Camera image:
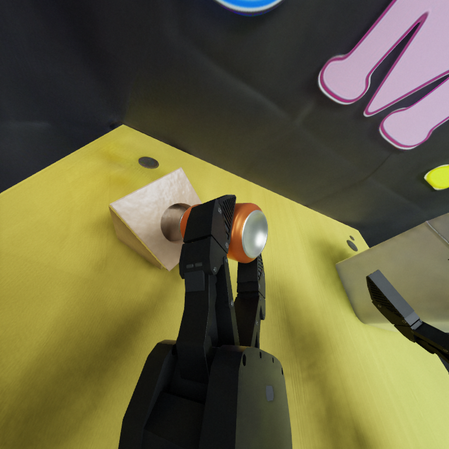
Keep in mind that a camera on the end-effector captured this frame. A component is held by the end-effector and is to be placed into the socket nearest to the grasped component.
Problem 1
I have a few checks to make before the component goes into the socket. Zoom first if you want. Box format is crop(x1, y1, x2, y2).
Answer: crop(140, 150, 300, 310)
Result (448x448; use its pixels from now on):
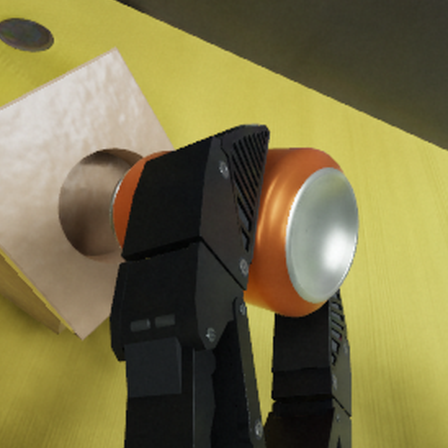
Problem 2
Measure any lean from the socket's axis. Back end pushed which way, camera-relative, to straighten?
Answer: Toward the camera.
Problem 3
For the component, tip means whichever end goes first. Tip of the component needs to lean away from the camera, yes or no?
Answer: Yes
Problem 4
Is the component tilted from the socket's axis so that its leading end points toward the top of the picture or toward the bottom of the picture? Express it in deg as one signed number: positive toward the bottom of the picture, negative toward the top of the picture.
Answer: -0.8
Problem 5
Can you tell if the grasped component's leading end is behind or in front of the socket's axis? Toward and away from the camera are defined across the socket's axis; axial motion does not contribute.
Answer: Behind
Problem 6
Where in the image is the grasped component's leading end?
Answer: (151, 209)
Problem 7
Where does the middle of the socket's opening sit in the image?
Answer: (118, 206)
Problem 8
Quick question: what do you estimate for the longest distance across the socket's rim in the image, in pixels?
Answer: 116 px
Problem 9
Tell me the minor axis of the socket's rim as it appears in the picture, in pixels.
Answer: 109 px
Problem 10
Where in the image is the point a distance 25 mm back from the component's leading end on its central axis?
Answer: (179, 214)
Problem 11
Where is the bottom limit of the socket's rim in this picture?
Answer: (110, 263)
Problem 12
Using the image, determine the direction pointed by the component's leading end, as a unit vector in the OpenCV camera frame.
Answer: [-0.72, -0.08, 0.68]
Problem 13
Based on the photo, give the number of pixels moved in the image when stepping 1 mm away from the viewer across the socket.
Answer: 1.6
